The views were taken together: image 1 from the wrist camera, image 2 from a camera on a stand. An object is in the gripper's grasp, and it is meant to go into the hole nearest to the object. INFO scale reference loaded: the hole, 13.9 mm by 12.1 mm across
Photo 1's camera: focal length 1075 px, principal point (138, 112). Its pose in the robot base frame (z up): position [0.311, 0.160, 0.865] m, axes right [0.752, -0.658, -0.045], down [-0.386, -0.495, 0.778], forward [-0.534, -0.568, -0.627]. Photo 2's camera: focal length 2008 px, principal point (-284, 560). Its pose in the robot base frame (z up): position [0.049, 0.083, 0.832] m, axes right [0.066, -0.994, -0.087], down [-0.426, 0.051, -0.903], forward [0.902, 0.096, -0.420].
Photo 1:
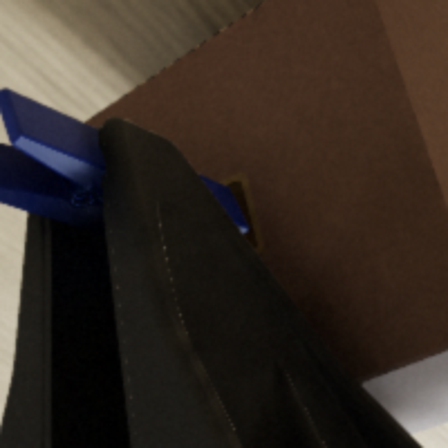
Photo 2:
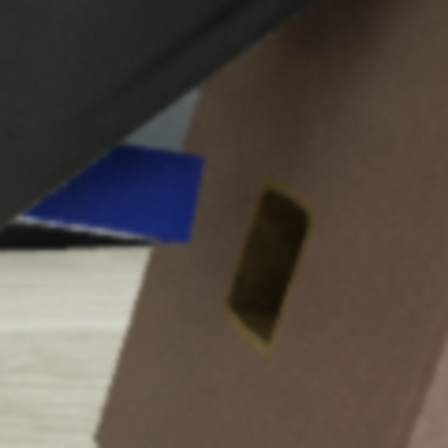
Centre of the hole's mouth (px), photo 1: (215, 231)
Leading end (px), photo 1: (218, 227)
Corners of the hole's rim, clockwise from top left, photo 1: (175, 213), (240, 177), (259, 251), (191, 285)
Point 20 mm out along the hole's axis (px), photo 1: (122, 212)
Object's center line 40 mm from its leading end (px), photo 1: (12, 150)
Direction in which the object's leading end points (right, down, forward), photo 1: [0.66, 0.30, 0.69]
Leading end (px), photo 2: (187, 201)
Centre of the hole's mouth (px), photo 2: (267, 262)
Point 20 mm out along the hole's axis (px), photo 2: (52, 218)
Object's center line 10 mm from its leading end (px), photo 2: (79, 184)
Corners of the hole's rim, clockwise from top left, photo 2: (267, 179), (311, 216), (267, 350), (226, 305)
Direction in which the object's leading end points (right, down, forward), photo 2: [0.99, 0.15, 0.01]
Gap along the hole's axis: 6.9 mm
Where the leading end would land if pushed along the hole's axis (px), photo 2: (259, 216)
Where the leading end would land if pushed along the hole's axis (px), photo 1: (249, 233)

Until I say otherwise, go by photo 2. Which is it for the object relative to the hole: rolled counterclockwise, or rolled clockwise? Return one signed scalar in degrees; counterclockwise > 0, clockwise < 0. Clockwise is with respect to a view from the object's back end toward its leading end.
15

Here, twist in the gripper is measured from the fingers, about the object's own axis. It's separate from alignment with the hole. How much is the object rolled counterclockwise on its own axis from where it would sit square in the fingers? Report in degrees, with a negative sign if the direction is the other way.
18

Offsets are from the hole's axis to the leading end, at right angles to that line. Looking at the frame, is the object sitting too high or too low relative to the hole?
Too high

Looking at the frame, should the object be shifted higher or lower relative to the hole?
Lower

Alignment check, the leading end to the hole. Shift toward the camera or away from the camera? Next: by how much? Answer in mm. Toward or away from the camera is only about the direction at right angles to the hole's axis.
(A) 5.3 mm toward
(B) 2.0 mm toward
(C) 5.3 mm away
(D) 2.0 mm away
A

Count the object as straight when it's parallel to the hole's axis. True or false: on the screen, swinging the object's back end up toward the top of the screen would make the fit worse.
False

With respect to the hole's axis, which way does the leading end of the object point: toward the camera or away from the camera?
Toward
